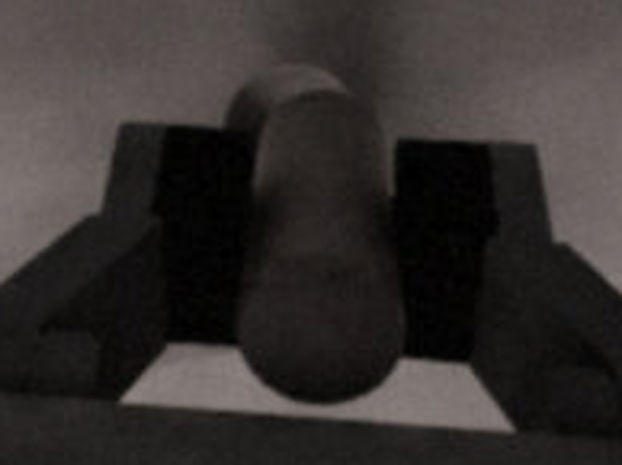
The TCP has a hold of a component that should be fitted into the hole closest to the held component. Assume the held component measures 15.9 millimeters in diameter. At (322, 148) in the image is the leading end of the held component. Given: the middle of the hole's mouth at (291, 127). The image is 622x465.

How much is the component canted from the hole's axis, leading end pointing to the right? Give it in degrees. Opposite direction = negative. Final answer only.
7

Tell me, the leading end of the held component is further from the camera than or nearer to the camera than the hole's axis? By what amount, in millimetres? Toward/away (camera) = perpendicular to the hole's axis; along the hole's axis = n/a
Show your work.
Leading end at (322, 148), hole at (291, 127)
Gap along the axis ≈ 5.5 mm
Pushed straight in, it lands at (315, 130)
Its miss has a component of 10.8 px further from the camera
Scale that way ≈ 6.98 px/mm
Offset = 10.8 / 6.98 = 1.5 mm
So: 1.5 mm further

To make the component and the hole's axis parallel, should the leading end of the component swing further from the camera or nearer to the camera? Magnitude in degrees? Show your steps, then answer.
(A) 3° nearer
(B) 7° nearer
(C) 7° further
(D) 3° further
If it were straight, the component would be seen about 27° from end-on
It's seen about 20° from end-on
Its rear end leans 27 - 20 = 7° nearer to the camera, so its leading end points further from the camera
So: B

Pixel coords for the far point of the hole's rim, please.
(311, 183)

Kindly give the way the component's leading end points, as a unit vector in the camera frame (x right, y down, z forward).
[0.12, -0.25, 0.96]

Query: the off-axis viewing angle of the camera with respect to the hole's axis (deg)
26

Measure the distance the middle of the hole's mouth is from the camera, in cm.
19.1 cm

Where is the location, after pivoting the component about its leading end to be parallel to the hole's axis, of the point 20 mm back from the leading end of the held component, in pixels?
(350, 223)
